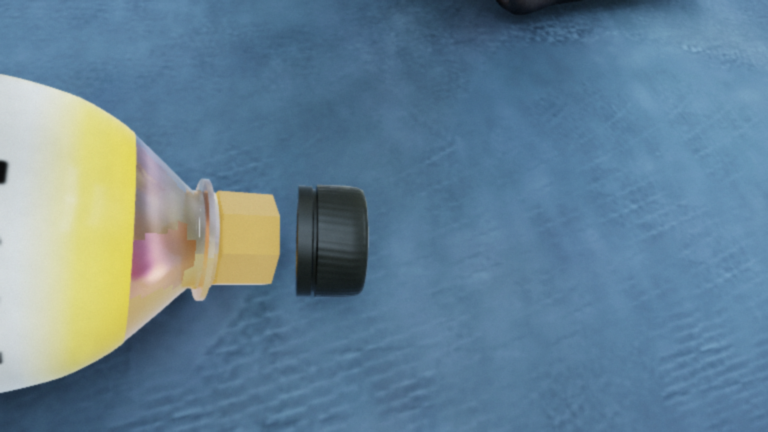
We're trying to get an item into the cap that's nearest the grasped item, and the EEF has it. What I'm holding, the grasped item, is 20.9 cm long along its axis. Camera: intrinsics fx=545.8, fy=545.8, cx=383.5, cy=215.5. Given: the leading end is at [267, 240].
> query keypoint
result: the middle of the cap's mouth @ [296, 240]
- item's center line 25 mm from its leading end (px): [163, 237]
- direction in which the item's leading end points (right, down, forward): [0.89, 0.05, 0.46]
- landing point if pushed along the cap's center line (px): [296, 240]
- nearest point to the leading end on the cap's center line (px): [267, 240]

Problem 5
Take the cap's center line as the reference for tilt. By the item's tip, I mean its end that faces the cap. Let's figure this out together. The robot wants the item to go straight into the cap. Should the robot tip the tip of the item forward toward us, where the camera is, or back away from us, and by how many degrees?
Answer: Forward toward us, 18 degrees.

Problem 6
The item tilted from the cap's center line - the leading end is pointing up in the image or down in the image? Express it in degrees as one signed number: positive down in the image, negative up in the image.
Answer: 1
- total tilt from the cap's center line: 18 deg
